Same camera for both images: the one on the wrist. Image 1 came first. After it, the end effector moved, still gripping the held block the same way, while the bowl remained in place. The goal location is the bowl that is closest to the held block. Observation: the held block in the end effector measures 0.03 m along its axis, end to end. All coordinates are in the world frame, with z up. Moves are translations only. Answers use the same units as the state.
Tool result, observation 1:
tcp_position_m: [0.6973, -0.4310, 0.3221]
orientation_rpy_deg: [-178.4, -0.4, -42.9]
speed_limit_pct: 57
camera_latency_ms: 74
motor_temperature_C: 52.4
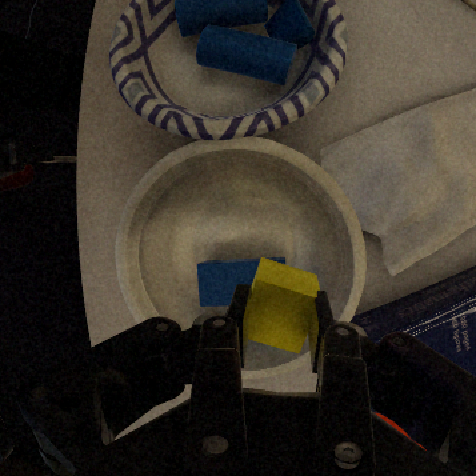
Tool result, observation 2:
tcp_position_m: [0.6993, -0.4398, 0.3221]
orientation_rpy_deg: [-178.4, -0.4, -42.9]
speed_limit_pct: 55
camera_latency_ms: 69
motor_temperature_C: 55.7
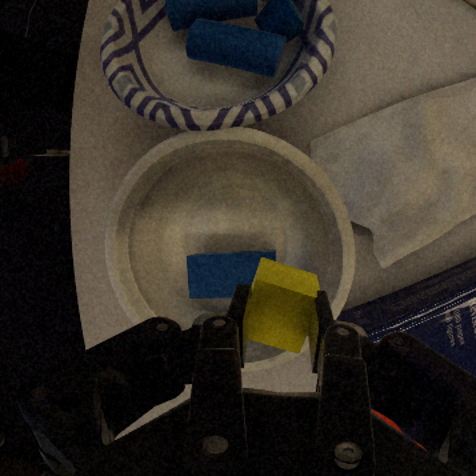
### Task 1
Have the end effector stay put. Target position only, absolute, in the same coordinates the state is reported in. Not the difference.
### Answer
[0.6993, -0.4398, 0.3221]
